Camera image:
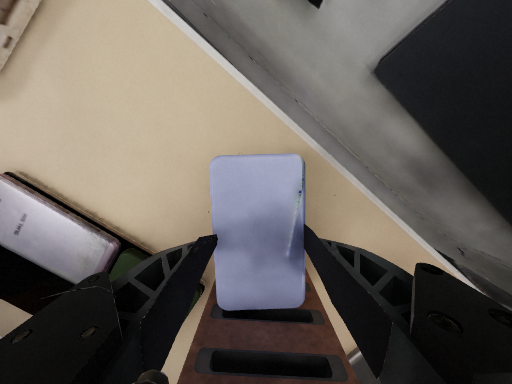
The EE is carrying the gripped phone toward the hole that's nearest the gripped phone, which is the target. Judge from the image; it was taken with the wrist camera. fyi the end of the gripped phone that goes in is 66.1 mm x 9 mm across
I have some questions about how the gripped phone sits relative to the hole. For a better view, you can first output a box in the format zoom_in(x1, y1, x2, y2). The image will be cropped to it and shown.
zoom_in(110, 120, 360, 370)
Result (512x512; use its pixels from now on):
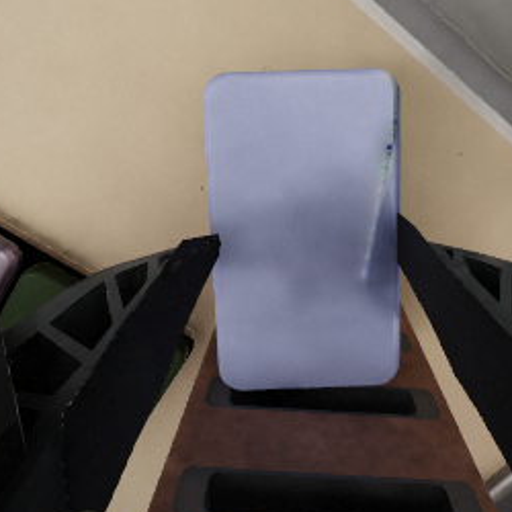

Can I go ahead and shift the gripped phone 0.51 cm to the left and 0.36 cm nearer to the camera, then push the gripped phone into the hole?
Not yet. That move goes the wrong way. Swing the gripped phone's back end 5 deg to the right and 2 deg nearer to the camera, pivoting on its leading end. Shift the gripped phone 0.51 cm to the right and 0.36 cm nearer to the camera. Then push it straight in.
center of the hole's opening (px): (322, 397)
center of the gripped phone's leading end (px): (309, 381)
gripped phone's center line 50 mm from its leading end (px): (305, 253)
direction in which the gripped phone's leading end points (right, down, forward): [0.03, 0.99, 0.11]
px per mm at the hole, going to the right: 2.8
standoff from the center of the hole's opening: 0.23 cm
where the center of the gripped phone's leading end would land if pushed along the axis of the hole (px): (309, 387)
